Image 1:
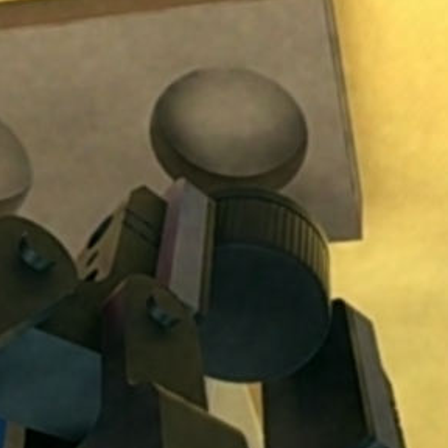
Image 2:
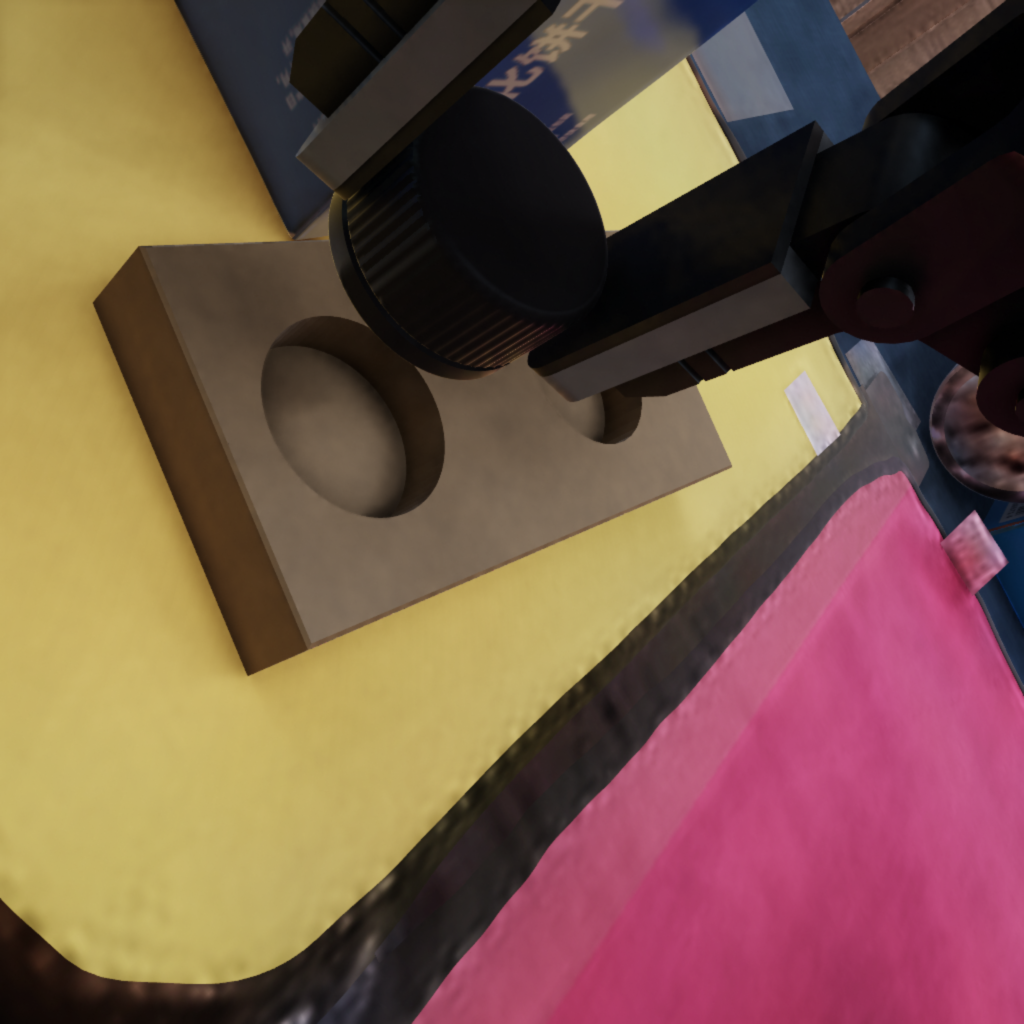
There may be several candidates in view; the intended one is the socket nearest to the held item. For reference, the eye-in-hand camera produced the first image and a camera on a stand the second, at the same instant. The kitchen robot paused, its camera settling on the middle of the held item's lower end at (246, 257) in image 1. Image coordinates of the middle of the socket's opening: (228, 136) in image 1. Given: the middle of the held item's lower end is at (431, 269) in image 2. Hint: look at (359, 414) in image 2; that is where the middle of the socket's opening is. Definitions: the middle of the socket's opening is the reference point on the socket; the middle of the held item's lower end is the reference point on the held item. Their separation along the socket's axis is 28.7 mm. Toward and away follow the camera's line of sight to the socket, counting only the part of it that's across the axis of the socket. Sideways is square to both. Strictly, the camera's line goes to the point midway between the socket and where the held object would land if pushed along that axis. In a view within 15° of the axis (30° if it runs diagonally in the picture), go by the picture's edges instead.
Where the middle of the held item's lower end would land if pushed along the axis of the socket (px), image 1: (260, 170)
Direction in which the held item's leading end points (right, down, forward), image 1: [0.05, -0.44, 0.90]

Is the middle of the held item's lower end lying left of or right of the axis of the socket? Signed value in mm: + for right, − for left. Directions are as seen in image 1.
7.7

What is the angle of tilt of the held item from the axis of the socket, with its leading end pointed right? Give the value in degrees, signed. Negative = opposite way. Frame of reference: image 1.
-2

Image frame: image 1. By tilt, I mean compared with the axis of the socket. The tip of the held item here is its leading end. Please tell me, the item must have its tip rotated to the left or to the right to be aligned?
To the right.
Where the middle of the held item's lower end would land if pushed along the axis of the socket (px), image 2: (309, 366)
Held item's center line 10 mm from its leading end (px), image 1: (242, 291)
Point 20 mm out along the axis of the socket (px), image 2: (443, 356)

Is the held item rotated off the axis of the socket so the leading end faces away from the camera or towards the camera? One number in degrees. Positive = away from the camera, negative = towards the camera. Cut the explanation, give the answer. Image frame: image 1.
3

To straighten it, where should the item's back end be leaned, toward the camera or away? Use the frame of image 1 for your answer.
It should be leaned away from the camera.
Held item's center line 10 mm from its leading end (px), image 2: (481, 230)
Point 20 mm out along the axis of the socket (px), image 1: (215, 192)

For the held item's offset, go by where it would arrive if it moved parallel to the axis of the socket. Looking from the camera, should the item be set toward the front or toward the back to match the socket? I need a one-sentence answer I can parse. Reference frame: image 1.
It should be set toward the front.

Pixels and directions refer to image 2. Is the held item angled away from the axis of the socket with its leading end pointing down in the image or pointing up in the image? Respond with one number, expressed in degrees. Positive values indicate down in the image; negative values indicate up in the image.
-1
